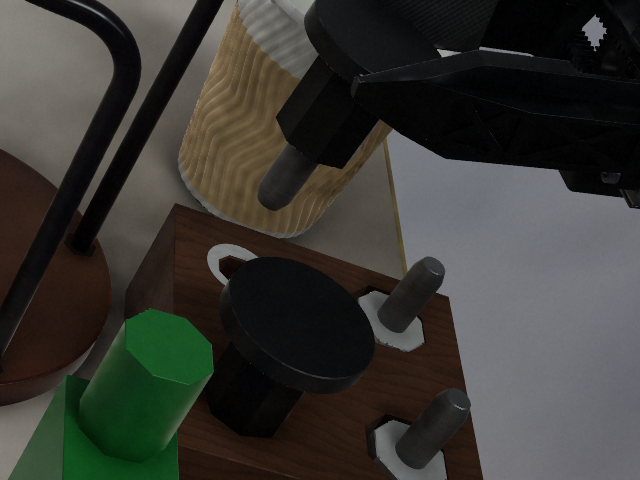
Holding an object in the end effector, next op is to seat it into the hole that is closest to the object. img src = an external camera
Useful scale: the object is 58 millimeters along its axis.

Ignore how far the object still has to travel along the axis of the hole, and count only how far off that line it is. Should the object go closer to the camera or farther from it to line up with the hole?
Farther
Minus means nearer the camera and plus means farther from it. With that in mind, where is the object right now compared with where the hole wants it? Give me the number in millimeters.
-4.0 mm
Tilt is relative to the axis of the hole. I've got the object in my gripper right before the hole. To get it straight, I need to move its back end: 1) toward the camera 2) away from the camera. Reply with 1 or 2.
1
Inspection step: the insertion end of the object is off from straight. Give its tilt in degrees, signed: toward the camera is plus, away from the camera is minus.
2.7°
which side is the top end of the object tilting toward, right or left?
right
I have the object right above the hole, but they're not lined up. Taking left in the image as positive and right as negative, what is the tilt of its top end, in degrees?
-3.6°
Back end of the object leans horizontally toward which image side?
Right
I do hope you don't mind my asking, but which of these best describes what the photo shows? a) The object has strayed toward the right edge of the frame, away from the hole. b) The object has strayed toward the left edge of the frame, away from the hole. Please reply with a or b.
b
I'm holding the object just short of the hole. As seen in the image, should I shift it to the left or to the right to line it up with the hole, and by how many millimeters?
To the right, 2.9 mm
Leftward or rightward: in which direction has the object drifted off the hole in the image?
Leftward
